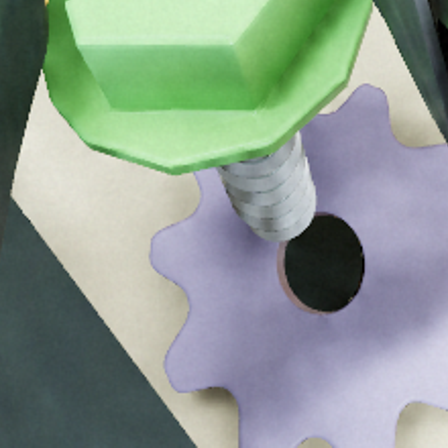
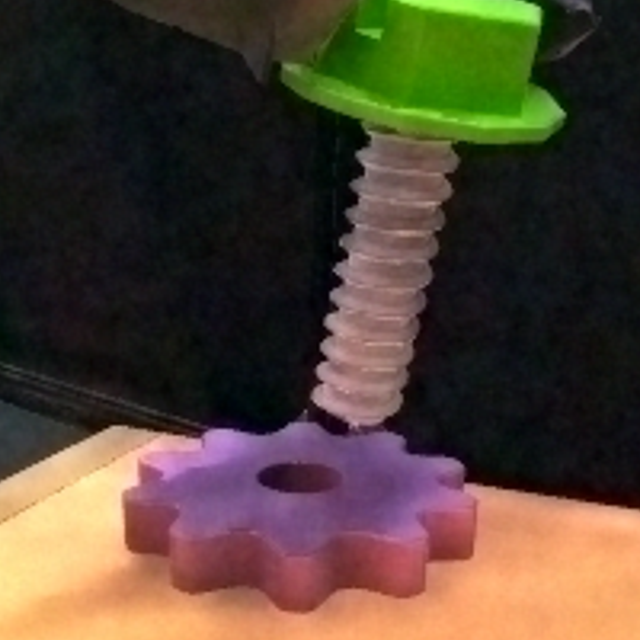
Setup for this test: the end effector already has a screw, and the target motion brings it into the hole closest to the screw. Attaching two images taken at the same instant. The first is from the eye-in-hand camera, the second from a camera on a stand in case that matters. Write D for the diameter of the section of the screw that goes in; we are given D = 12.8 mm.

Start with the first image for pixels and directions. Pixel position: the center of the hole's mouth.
[320, 261]
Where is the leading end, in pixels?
[279, 201]
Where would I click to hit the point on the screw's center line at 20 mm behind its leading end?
[255, 133]
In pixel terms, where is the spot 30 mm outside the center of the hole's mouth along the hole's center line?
[295, 260]
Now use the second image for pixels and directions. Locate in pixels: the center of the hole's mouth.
[301, 476]
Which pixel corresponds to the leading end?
[349, 407]
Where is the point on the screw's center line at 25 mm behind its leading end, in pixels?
[382, 249]
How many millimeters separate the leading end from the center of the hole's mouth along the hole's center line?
12.8 mm
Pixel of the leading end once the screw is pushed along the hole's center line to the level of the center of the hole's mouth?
[346, 490]
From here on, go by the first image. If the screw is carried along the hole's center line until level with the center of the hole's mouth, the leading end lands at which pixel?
[290, 207]
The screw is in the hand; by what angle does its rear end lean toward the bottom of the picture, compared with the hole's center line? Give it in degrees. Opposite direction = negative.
-19
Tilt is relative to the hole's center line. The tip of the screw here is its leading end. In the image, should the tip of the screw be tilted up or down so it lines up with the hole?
up
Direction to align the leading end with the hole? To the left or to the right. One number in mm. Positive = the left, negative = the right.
-4.4
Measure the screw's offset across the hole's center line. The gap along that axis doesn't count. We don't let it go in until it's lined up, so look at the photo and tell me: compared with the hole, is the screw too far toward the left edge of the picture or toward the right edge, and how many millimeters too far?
Toward the left edge, 4.4 mm
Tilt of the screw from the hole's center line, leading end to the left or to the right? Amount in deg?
1 degree right
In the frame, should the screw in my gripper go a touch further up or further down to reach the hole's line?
down
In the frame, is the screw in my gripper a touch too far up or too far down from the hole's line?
up
